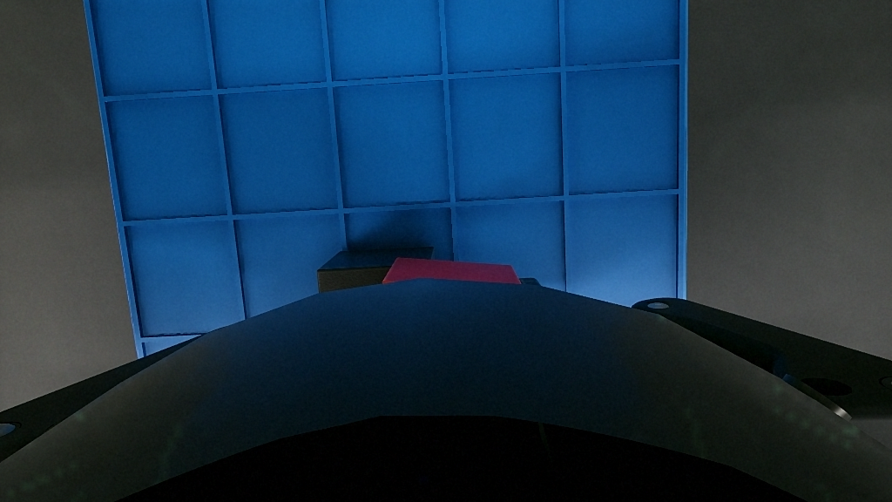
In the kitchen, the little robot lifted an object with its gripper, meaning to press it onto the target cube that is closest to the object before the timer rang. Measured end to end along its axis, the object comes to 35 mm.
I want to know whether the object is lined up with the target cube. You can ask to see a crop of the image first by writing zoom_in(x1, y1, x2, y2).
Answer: zoom_in(210, 60, 610, 460)
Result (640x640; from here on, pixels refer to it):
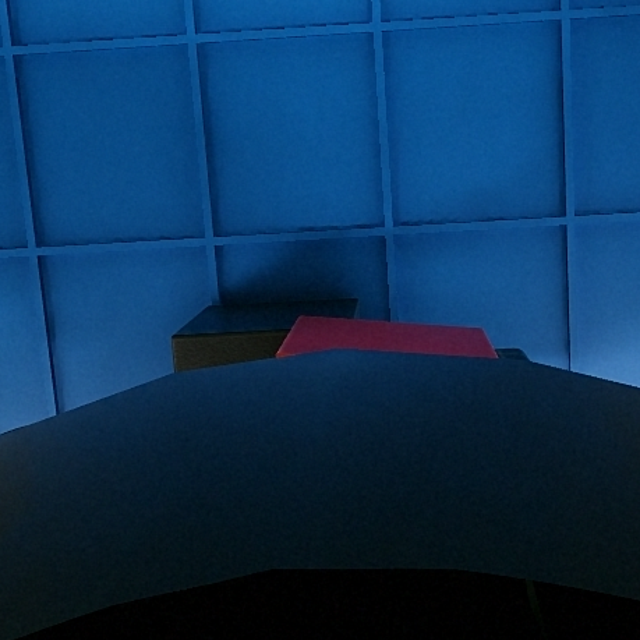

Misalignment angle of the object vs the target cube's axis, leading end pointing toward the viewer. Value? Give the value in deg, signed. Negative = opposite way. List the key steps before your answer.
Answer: If it were straight, the object would be seen about 16° from end-on
It's seen about 15° from end-on
Its tail end leans 16 - 15 = 1° toward the viewer, so its leading end points away from the viewer
Answer: -1

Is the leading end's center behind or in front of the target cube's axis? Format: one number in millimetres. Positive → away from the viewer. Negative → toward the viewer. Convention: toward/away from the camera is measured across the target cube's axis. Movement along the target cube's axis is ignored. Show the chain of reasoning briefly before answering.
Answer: Leading end at [384, 411], target cube at [267, 419]
Gap along the axis ≈ 2.6 mm
Pushed straight on, it lands at [385, 407]
Its miss has a component of 41.8 px toward the viewer
Scale that way ≈ 4.96 px/mm
Offset = 41.8 / 4.96 = 8.4 mm
Answer: -8.4

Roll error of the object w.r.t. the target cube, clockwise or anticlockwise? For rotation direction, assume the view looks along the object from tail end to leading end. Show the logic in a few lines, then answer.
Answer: Across its leading end, its midline runs from [293, 404] to [476, 417]
Matched to the target cube, that would run from [293, 415] to [476, 406]
So it's rolled about 7° clockwise
Answer: Clockwise
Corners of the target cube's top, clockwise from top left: [168, 335], [351, 325], [362, 500], [185, 508]
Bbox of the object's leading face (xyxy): [289, 314, 483, 504]
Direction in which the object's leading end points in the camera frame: [0.02, -0.15, 0.99]
